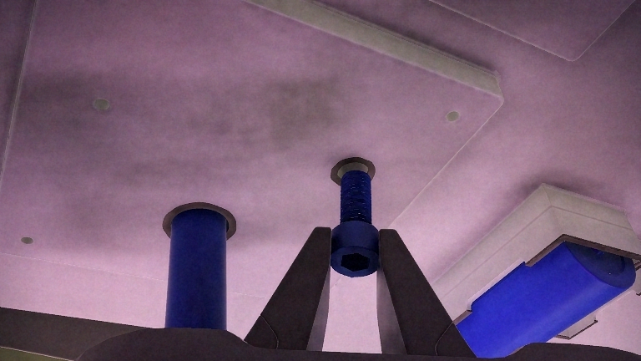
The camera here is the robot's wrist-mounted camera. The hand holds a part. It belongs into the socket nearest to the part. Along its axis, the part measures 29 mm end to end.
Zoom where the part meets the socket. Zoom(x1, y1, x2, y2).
zoom(260, 120, 430, 290)
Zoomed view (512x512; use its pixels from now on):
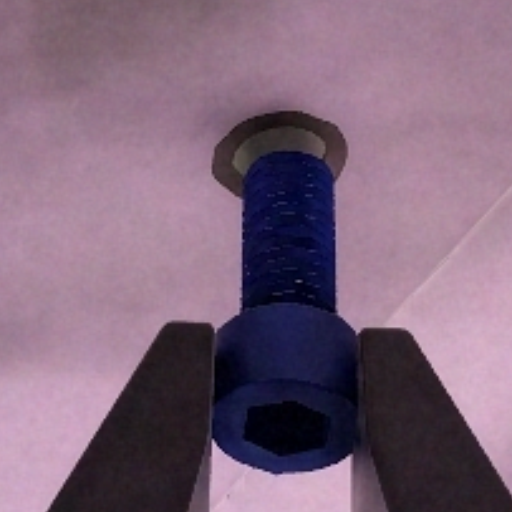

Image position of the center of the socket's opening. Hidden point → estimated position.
[279, 159]

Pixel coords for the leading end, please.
[288, 177]

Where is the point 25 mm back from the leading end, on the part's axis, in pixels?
[282, 395]

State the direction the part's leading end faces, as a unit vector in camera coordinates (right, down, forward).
[0.06, -0.71, 0.70]

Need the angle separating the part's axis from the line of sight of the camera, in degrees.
45 deg

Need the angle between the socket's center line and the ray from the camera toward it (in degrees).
49 deg

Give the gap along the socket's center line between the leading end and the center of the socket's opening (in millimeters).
3.9 mm

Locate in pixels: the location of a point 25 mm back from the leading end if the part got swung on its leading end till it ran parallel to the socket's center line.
[330, 405]

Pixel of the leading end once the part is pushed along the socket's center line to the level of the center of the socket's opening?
[283, 146]

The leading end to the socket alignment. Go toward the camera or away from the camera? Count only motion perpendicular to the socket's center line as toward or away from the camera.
away

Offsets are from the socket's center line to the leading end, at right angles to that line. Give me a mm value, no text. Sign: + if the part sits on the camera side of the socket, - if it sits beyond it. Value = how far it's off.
1.7

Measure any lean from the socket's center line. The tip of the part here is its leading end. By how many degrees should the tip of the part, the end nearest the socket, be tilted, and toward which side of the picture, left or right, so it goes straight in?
8° to the left

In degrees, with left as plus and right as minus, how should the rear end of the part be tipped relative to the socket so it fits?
-8°

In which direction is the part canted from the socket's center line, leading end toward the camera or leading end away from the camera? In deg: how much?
away, 5 deg

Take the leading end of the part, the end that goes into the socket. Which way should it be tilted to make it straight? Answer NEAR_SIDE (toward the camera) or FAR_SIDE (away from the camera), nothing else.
NEAR_SIDE
